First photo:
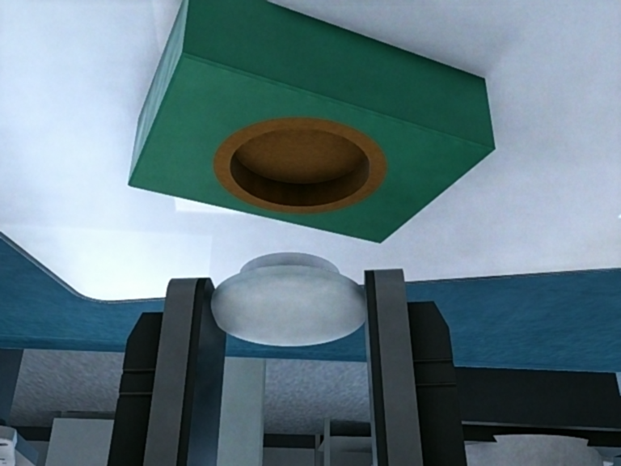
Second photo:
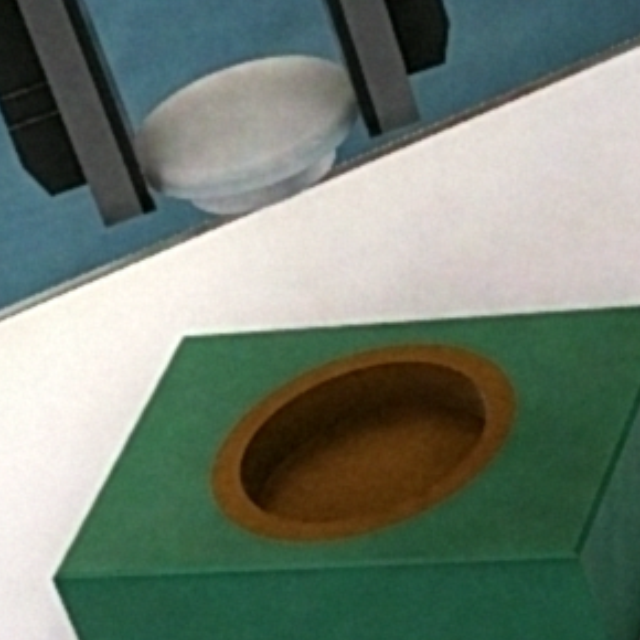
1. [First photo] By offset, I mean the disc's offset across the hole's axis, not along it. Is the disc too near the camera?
Yes
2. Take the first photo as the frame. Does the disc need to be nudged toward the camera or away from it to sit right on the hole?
Away from it
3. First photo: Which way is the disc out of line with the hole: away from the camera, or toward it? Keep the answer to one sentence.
It is out of line toward the camera.
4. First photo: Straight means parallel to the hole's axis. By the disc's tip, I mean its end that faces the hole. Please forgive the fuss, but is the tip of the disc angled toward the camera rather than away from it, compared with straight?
No
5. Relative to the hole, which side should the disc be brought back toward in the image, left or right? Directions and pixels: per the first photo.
Right
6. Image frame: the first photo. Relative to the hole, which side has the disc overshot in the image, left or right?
Left
